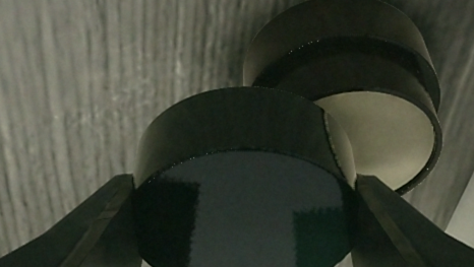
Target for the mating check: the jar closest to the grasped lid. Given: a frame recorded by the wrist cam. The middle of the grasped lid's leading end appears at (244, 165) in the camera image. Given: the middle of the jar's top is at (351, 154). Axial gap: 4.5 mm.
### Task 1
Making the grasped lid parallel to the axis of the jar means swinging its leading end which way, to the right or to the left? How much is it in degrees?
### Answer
Left, 1.6 degrees

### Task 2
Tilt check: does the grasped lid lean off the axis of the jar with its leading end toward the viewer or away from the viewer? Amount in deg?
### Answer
Away, 0.3 degrees

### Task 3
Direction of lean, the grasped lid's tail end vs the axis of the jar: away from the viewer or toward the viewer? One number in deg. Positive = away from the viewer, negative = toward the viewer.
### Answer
-0.3

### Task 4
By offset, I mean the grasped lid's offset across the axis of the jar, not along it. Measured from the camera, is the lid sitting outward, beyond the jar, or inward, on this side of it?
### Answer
Inward

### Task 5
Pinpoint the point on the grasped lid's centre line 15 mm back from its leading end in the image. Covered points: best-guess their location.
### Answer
(244, 225)

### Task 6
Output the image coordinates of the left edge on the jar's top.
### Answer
(260, 164)

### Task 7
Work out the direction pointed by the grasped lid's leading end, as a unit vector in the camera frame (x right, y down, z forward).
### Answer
[-0.02, -0.59, 0.81]

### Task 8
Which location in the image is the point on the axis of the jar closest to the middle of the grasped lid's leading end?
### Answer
(355, 170)

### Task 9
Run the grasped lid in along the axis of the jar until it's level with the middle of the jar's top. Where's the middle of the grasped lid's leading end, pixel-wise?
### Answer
(244, 148)

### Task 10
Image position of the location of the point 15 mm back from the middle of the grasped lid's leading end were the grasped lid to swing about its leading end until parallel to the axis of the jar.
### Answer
(247, 226)

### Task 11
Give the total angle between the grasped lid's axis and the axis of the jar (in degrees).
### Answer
1.7 degrees
